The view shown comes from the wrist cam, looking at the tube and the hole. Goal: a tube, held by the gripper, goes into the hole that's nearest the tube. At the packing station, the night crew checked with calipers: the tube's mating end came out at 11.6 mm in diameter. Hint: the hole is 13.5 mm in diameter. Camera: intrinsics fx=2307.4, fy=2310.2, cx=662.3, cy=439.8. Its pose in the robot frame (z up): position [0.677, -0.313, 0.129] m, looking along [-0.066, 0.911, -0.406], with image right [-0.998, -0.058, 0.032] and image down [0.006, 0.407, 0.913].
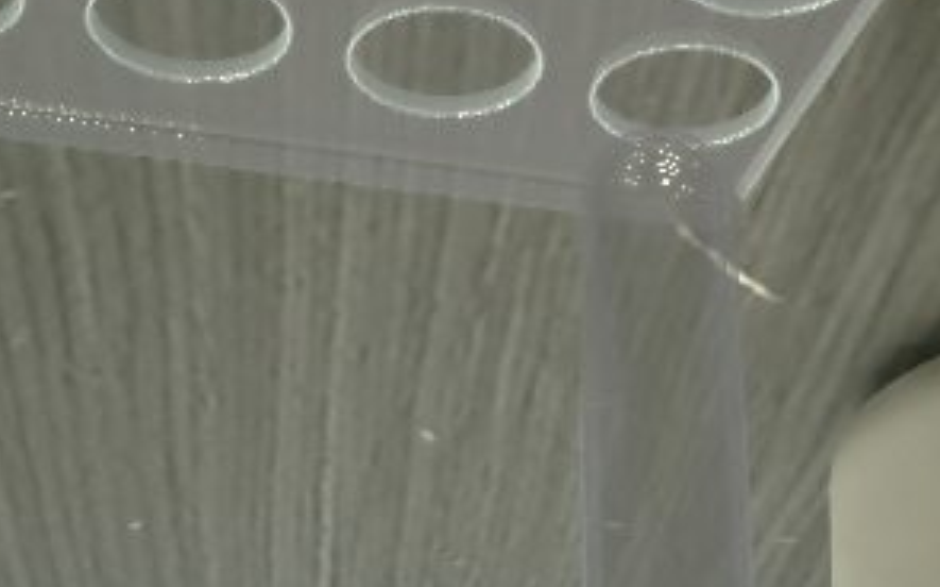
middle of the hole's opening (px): (684, 100)
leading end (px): (655, 140)
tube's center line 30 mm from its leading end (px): (665, 499)
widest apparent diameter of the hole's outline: 179 px
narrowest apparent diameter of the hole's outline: 97 px
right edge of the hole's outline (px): (775, 97)
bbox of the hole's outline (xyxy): [595, 50, 774, 147]
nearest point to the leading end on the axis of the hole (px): (686, 138)
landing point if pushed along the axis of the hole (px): (654, 102)
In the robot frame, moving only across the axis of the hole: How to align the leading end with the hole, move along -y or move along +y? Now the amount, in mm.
-y, 0.3 mm
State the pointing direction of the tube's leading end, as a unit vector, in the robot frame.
[-0.01, 0.05, -1.00]
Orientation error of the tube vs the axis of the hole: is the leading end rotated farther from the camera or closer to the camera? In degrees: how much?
farther, 3°
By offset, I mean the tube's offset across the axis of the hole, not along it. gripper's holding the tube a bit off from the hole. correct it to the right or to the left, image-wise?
to the right
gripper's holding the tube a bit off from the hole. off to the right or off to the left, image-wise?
to the left
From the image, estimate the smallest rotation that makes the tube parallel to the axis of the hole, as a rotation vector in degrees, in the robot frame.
[-3, -1, 0]
